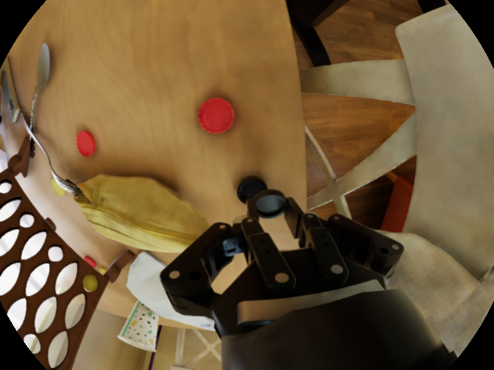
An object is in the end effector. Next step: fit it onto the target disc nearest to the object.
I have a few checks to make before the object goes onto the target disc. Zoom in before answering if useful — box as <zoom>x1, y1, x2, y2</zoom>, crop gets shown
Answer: <zoom>220, 140, 340, 260</zoom>
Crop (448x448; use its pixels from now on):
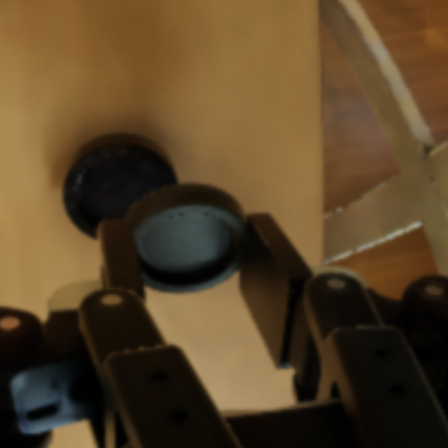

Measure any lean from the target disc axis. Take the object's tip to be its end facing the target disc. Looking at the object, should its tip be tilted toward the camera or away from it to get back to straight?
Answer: away

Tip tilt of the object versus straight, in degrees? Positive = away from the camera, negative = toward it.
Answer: -11°

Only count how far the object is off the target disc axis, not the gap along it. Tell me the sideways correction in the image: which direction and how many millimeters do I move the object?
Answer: Left, 14.8 mm
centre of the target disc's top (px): (121, 196)
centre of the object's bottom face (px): (183, 230)
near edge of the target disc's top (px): (113, 143)
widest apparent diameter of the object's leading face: 127 px
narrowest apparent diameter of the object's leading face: 90 px
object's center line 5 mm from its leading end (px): (186, 244)
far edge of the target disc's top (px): (128, 245)
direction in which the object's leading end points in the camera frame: [-0.03, -0.63, 0.77]
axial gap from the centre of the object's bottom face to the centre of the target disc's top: 17.2 mm
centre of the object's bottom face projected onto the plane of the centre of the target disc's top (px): (176, 195)
